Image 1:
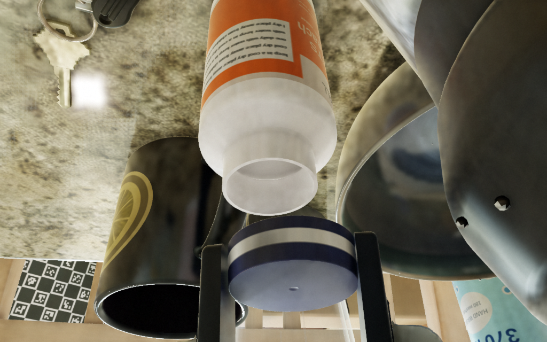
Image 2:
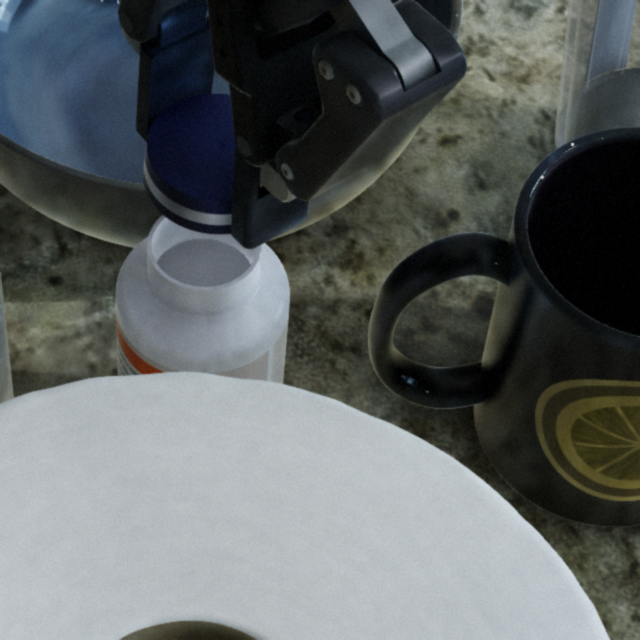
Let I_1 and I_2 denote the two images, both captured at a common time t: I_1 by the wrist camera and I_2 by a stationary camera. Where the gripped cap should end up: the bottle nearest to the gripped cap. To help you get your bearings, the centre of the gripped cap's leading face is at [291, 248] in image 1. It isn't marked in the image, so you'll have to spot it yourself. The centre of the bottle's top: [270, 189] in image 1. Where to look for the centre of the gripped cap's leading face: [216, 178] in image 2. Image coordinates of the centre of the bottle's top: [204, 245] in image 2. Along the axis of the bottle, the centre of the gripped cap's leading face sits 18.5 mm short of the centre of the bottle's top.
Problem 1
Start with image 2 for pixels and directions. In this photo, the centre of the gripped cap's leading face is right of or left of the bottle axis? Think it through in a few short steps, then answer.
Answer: Leading end at [216, 178], bottle at [204, 245]
Gap along the axis ≈ 18.5 mm
Pushed straight on, it lands at [215, 221]
Its miss has a component of 10.1 px right
Scale that way ≈ 3.58 px/mm
Offset = 10.1 / 3.58 = 2.8 mm
Answer: right
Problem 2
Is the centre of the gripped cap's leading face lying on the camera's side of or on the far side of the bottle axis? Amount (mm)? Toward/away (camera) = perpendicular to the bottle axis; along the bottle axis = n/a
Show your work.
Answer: Image 2: leading end at [216, 178], bottle at [204, 245]
Image 1: leading end at [291, 248], bottle at [270, 189]
Let g be the gap along the axis, d the offset away from image 2's camera, and s the offset to the right in image 2
s ≈ 2.8 mm
In image 2 it looks 18.3 mm out along the axis: 0.62 g + 0.78 d = 18.3
In image 1 it looks 5.9 mm across the axis (right is positive): 0.85 d - 0.53 s = 5.9
Solving: g = 18.6 mm, d = 8.7 mm
Answer: far side, 8.7 mm
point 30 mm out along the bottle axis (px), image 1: [273, 272]
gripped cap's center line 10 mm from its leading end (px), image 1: [293, 278]
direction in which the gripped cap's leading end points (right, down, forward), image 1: [-0.03, -0.79, 0.61]
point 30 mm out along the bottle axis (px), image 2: [206, 174]
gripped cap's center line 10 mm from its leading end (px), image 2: [218, 154]
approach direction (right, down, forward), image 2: [-0.06, 0.59, 0.80]
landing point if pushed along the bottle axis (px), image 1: [287, 200]
